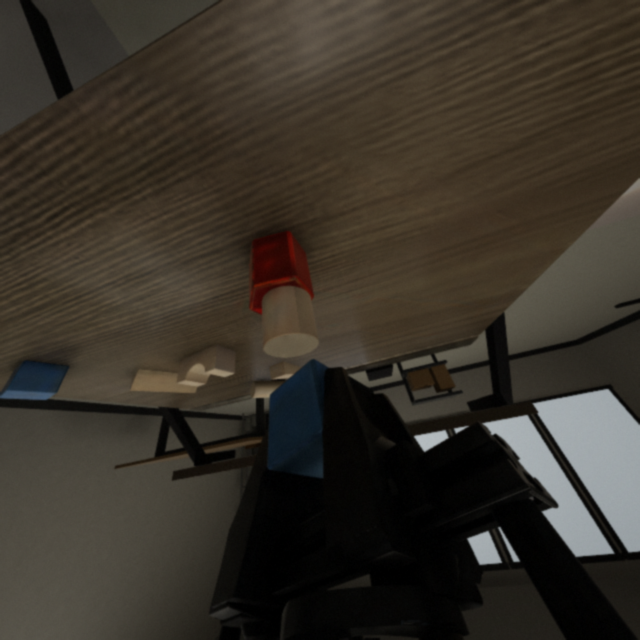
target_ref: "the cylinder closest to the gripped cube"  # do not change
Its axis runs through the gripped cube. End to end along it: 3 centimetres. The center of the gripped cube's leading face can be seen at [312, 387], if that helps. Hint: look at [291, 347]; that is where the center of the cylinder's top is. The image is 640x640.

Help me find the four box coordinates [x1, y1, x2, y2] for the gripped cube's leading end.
[268, 356, 354, 412]

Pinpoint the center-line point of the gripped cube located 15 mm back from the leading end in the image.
[317, 418]

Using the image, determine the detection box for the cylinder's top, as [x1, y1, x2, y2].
[262, 334, 319, 357]

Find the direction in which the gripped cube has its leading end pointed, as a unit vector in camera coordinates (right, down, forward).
[-0.17, -0.57, 0.81]

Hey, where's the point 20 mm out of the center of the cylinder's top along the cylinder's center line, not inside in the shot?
[295, 386]

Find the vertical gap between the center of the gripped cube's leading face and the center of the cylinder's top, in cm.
2.20

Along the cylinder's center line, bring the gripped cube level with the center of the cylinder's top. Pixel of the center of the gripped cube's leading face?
[306, 345]

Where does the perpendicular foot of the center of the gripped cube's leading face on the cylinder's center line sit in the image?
[296, 390]

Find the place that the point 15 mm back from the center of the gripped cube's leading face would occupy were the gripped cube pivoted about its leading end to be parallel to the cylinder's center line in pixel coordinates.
[317, 422]

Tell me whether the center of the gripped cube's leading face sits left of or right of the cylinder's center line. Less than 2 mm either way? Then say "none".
right

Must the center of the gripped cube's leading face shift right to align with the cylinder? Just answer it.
no

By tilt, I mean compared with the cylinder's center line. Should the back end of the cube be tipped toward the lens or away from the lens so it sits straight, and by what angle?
Away from the lens, 23.6°

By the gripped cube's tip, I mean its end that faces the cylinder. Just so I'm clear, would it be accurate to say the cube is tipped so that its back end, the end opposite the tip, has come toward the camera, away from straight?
Yes

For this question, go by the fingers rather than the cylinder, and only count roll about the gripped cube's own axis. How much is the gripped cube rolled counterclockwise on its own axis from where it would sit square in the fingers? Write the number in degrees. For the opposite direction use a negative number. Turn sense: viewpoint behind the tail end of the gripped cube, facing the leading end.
-6.1
